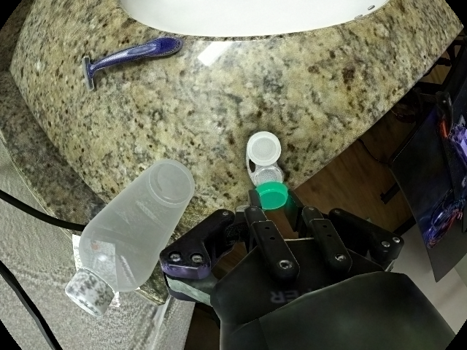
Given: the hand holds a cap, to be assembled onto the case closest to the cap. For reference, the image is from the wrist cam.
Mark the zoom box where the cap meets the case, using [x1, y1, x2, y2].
[220, 160, 320, 260]
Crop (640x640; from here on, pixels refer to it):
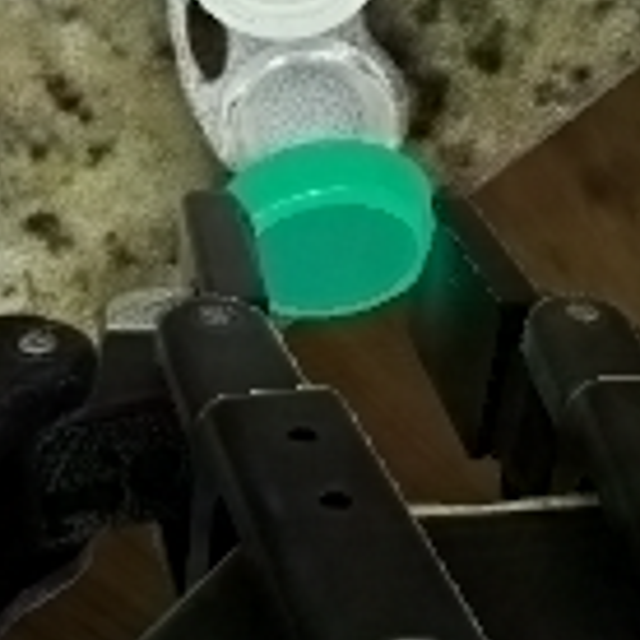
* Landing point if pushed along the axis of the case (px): (315,155)
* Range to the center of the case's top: 18.5 cm
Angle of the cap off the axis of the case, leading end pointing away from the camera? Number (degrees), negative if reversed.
-20.5
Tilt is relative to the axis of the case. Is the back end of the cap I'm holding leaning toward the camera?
No.
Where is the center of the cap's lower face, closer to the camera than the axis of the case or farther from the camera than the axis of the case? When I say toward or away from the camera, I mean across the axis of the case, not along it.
Farther
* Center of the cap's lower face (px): (323,211)
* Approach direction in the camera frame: [0.09, -0.44, 0.90]
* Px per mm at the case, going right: 6.5
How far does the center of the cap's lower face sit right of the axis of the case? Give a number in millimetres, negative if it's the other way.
0
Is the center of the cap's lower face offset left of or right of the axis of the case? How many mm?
0 mm
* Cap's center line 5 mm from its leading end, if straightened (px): (326,230)
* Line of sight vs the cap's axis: 52.1°
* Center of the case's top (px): (311,133)
